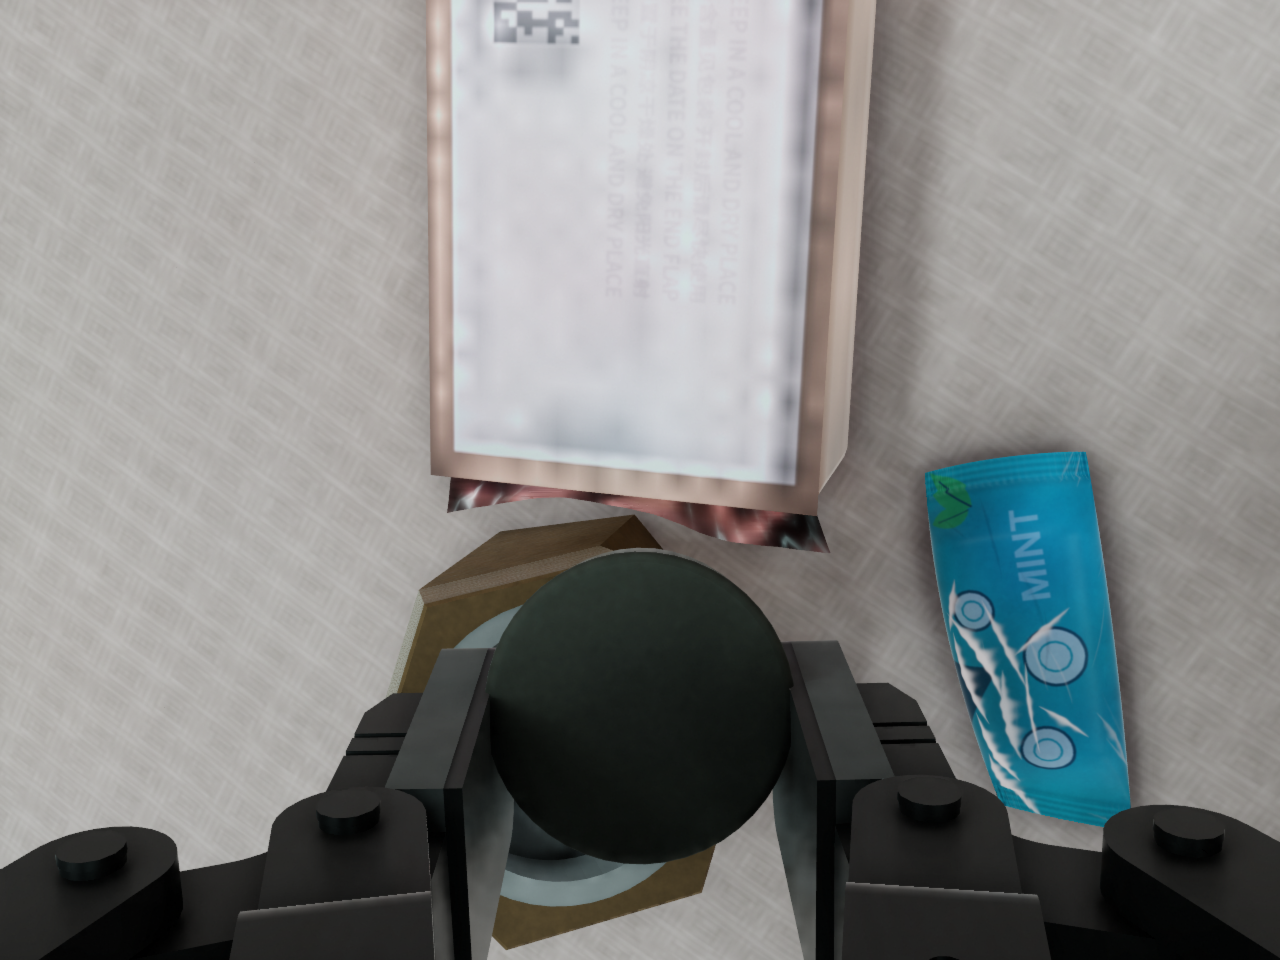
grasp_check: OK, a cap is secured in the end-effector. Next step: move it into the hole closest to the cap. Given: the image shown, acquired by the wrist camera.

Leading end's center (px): (641, 682)
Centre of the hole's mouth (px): (566, 752)
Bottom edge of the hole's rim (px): (566, 881)
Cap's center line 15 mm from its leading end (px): (640, 698)
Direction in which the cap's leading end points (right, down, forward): [0.01, 0.03, 1.00]
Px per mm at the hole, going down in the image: 7.3
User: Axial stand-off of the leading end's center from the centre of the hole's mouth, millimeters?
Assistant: Hard to tell when looking along the axis: probably 17 to 38 mm. A side view would settle it.
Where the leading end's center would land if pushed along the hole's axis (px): (595, 645)
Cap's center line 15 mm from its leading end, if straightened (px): (668, 704)
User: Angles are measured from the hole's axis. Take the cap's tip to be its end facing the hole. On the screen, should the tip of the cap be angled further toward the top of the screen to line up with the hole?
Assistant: Yes
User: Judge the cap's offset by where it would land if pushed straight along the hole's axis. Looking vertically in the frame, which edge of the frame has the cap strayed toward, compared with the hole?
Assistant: The top edge
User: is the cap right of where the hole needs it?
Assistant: yes
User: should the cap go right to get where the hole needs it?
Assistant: no
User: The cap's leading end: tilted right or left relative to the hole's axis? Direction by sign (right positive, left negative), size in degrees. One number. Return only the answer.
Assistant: +11
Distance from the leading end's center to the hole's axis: 15.1 mm
